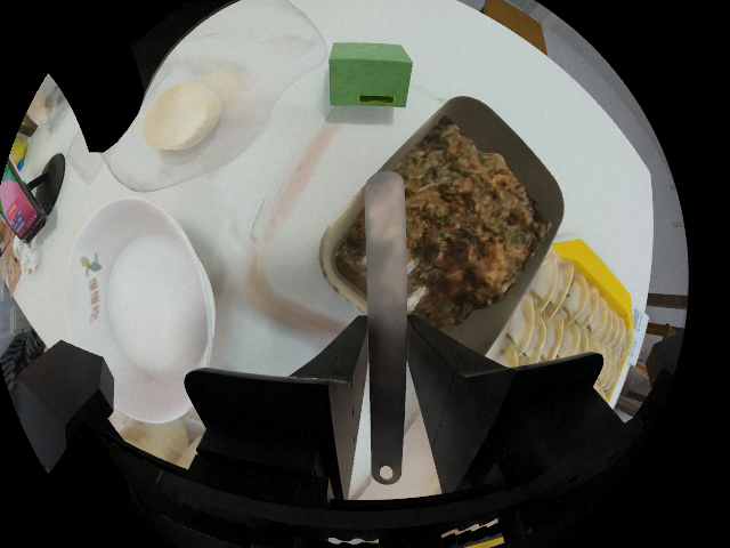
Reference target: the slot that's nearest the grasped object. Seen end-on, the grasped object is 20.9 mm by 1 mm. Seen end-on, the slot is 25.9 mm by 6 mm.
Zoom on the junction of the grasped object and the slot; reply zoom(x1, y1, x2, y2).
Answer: zoom(230, 60, 530, 360)
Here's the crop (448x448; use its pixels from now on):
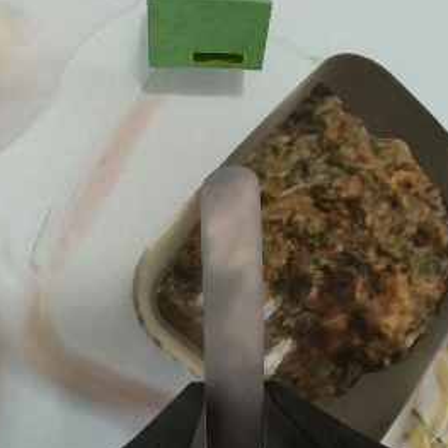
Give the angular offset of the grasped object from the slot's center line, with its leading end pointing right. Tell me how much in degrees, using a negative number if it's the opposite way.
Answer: 3.7
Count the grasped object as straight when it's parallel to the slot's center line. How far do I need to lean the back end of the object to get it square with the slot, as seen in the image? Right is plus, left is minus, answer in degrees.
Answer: 3.7°
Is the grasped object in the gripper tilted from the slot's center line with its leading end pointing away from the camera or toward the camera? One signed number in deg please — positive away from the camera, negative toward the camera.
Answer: -5.6
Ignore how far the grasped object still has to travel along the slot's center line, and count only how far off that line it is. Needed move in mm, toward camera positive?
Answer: 2.9 mm
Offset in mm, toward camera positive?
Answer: -2.9 mm
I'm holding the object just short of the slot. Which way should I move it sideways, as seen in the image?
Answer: Right.
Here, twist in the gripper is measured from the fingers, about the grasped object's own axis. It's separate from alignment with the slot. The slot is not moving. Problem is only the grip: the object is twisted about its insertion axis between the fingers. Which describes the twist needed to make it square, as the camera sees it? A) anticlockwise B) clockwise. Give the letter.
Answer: B
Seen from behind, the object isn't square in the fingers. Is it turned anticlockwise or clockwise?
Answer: anticlockwise
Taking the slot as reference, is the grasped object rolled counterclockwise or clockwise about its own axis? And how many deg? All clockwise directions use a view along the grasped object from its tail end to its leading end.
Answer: Counterclockwise, 18.5°
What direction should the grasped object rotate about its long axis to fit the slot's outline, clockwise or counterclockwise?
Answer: Clockwise
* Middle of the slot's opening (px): [218, 57]
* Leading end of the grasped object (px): [228, 166]
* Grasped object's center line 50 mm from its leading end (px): [232, 292]
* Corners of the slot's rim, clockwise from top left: [193, 52], [244, 54], [242, 64], [192, 62]
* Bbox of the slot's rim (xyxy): [192, 52, 244, 64]
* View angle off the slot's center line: 25.7°
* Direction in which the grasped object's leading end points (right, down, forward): [0.01, -0.94, 0.34]
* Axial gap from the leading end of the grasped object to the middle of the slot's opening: 85.1 mm
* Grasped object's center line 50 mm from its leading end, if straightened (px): [242, 283]
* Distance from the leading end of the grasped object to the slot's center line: 3.9 mm
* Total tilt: 6.7°
